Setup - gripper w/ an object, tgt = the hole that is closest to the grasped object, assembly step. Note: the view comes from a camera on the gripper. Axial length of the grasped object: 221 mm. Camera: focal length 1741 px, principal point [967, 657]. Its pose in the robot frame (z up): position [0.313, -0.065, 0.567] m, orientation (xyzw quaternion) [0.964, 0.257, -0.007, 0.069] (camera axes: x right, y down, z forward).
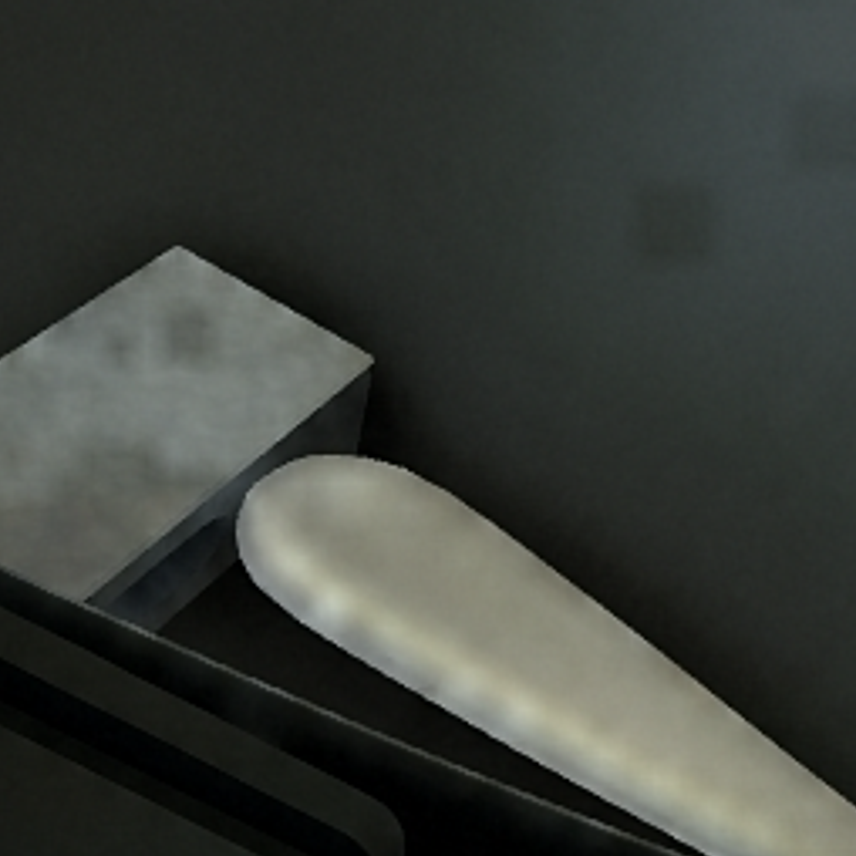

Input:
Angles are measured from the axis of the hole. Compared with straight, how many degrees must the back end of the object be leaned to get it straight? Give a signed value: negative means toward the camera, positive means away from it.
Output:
+3.3°

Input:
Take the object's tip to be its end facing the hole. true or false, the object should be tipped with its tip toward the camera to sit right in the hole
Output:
true

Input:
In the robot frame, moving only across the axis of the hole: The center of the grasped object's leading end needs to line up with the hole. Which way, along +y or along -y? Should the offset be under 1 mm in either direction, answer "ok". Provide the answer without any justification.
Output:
-y

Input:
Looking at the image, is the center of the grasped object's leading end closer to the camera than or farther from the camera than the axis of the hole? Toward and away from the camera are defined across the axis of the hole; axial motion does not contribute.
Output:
Farther

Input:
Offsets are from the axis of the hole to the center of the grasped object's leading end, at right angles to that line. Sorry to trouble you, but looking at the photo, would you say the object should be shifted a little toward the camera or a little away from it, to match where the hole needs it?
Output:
toward

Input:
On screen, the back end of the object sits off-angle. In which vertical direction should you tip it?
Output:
Up

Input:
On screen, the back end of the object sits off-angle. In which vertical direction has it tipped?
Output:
Down

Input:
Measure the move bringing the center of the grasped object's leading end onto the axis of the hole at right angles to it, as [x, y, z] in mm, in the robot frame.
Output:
[0.0, -11.0, 9.8]

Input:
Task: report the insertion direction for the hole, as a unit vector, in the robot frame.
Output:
[-1.00, 0.00, 0.00]

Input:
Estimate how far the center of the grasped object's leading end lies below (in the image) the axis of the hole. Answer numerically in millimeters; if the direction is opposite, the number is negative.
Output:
-13.4

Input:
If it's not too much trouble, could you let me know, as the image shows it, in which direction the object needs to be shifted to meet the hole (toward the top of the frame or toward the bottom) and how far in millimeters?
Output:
Toward the bottom of the frame, 13.4 mm
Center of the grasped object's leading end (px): [265, 479]
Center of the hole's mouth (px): [150, 590]
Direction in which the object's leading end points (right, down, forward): [-0.84, -0.55, 0.05]

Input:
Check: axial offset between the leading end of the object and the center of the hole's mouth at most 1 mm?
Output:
Yes
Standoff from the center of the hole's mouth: 0.7 mm
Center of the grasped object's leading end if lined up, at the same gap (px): [158, 594]
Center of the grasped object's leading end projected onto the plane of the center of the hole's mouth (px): [258, 475]
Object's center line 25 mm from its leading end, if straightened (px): [506, 616]
